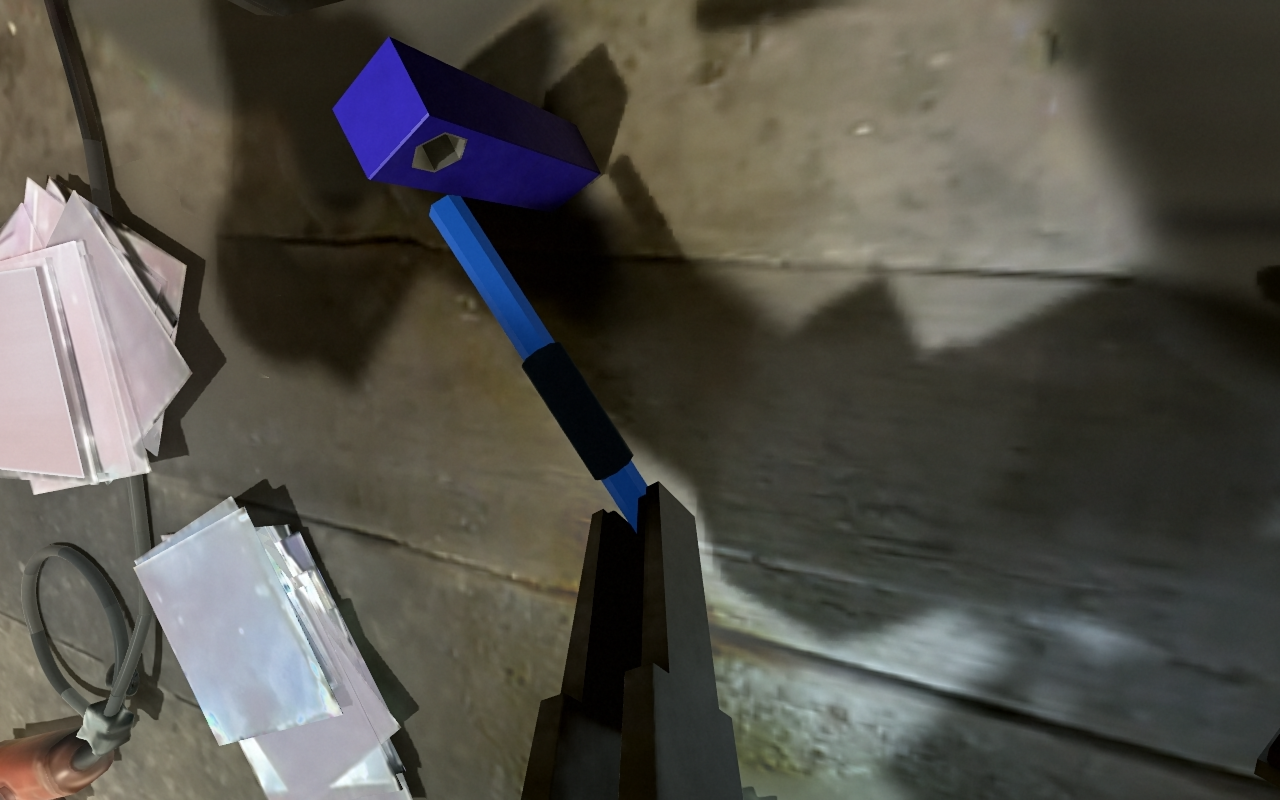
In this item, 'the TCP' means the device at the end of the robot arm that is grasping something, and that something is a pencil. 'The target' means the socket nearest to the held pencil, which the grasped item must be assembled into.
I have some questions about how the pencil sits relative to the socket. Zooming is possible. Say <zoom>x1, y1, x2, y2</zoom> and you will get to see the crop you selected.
<zoom>290, 70, 520, 300</zoom>
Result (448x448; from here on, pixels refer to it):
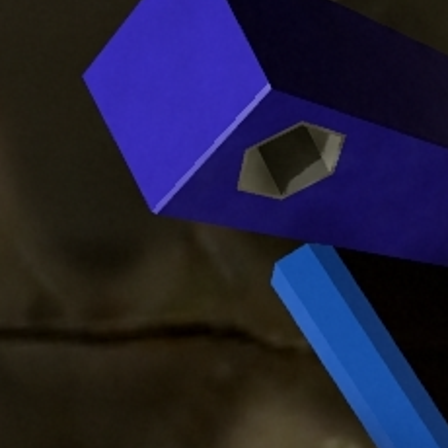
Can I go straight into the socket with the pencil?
Not yet. Swing the pencil's tail end 6° left, pivoting on its leading end. Shift the pencil 4.9 mm right and 1.7 mm away from the camera. Then push it straight in.
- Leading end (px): [301, 264]
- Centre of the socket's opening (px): [291, 162]
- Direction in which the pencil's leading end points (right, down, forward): [-0.54, -0.84, -0.04]
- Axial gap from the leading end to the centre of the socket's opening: 13.9 mm
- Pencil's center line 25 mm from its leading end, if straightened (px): [388, 433]
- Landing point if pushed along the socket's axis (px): [253, 169]
